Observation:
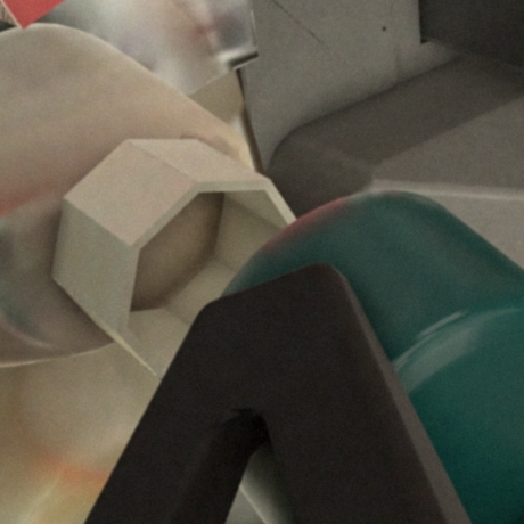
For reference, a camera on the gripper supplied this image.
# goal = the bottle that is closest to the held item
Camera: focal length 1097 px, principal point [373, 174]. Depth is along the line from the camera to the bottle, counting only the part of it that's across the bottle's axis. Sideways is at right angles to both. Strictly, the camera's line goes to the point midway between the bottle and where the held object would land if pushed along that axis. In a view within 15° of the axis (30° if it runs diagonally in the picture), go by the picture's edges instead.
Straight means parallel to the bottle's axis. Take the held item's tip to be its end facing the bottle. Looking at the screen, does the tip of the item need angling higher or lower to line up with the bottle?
Lower

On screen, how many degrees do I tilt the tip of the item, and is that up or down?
9.4°, down

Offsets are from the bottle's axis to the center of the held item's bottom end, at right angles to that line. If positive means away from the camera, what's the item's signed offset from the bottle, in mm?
-8.8 mm

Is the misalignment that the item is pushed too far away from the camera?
No

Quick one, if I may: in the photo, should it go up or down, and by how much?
Down, 2.8 mm

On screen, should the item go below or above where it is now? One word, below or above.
below
